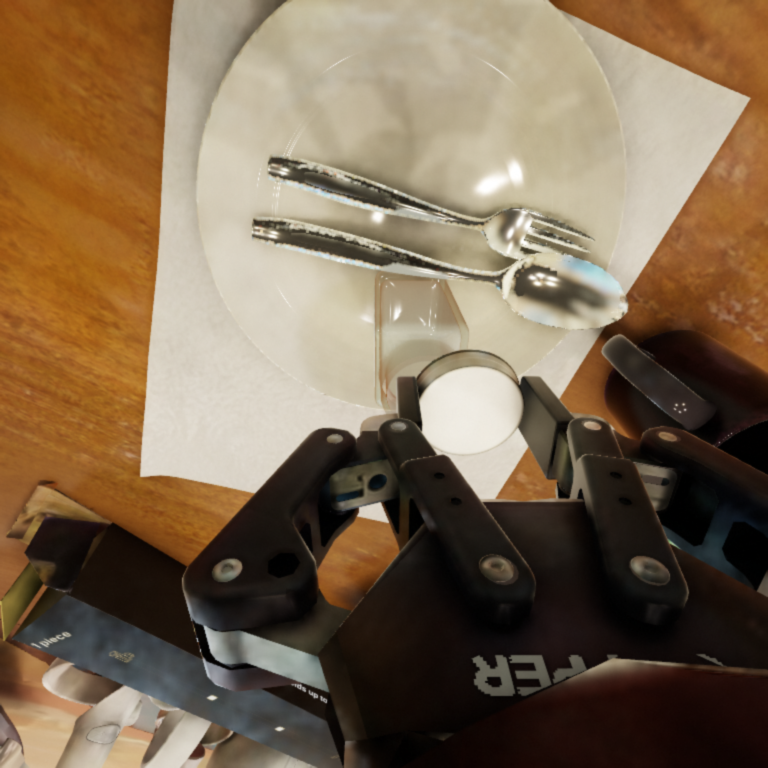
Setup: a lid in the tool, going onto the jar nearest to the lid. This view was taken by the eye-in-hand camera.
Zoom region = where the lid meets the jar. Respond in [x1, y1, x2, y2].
[350, 260, 600, 510]
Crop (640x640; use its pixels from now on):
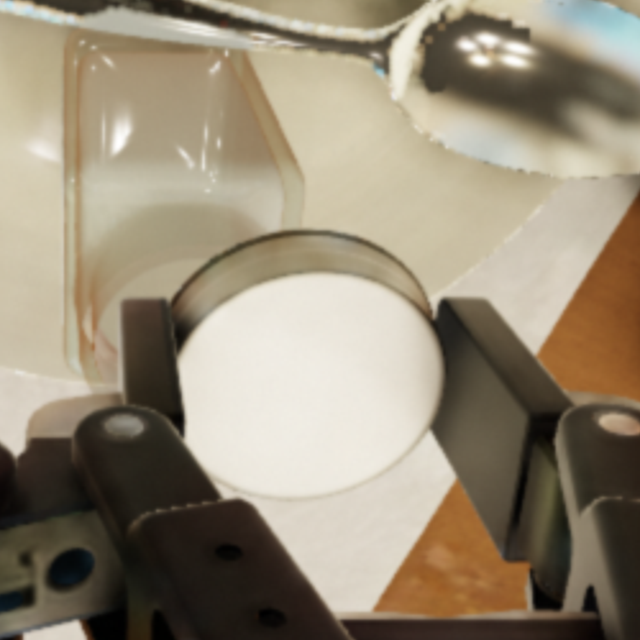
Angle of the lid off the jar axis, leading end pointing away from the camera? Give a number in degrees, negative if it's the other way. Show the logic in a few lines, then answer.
If it were straight, the lid would be seen about 34° from end-on
It's seen about 34° from end-on
Its tail end leans 34 - 34 = 0°
Final answer: 0
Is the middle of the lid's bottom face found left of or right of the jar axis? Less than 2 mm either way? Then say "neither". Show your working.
Leading end at (292, 352), jar at (193, 346)
Gap along the axis ≈ 6.3 mm
Pushed straight on, it lands at (285, 331)
Its miss has a component of 93.2 px right
Scale that way ≈ 6.23 px/mm
Offset = 93.2 / 6.23 = 15.0 mm
Final answer: right
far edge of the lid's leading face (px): (316, 459)
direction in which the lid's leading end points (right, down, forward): [-0.01, -0.51, 0.86]
